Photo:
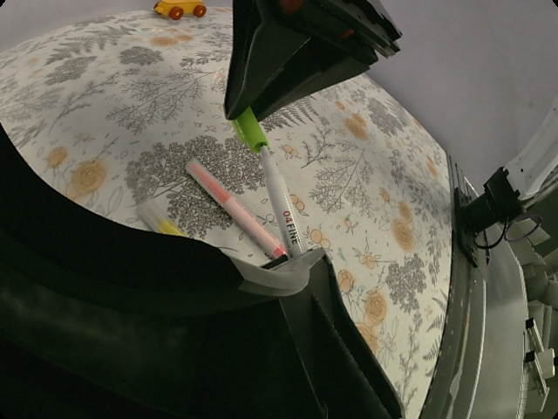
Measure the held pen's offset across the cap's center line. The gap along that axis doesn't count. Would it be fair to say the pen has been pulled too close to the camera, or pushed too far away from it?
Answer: pulled
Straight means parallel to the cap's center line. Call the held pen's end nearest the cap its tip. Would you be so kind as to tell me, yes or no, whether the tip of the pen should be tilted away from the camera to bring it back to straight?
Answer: Yes
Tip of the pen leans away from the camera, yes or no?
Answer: No
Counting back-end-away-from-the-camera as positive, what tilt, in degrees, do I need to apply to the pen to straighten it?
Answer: -2.1 degrees
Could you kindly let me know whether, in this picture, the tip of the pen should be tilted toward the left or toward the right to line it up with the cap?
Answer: The tip should be tilted toward the left.
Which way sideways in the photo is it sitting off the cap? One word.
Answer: right
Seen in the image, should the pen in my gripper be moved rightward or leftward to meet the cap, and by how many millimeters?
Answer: Leftward, 2 mm
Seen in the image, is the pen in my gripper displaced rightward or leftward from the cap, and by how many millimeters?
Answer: Rightward, 2 mm
